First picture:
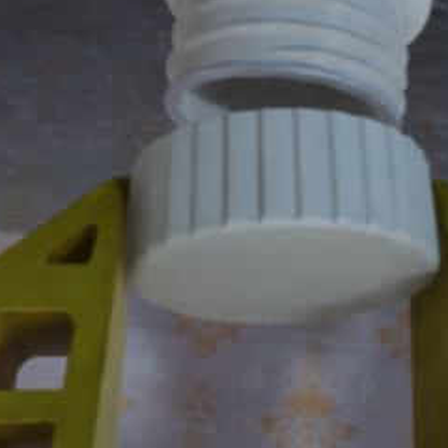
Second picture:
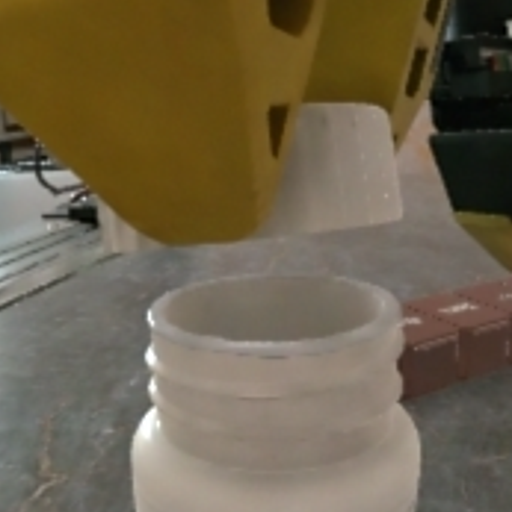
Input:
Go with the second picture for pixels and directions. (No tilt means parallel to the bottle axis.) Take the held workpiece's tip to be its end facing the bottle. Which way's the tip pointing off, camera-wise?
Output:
Toward the camera.
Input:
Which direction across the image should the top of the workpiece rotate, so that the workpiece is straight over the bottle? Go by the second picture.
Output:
Right
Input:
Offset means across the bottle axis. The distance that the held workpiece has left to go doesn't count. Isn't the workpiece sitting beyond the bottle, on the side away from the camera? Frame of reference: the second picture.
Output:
Yes
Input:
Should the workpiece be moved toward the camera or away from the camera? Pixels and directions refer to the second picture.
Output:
toward the camera
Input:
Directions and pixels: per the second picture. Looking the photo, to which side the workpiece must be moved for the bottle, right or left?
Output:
Right
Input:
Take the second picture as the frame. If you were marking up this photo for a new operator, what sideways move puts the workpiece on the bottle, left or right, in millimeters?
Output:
Right, 2.4 mm
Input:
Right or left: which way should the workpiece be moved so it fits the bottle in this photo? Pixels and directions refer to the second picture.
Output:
right
